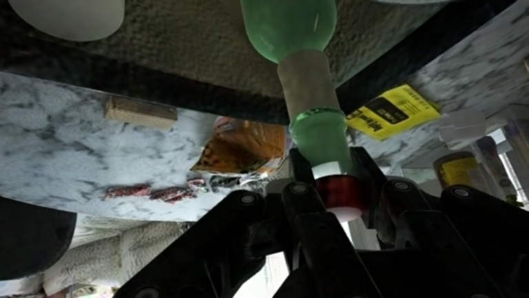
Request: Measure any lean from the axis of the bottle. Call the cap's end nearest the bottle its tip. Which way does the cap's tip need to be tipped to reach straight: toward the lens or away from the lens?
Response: Toward the lens, by 6°.
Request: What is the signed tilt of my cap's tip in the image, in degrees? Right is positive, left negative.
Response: 4°
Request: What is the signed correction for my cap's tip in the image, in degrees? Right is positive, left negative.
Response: -4°
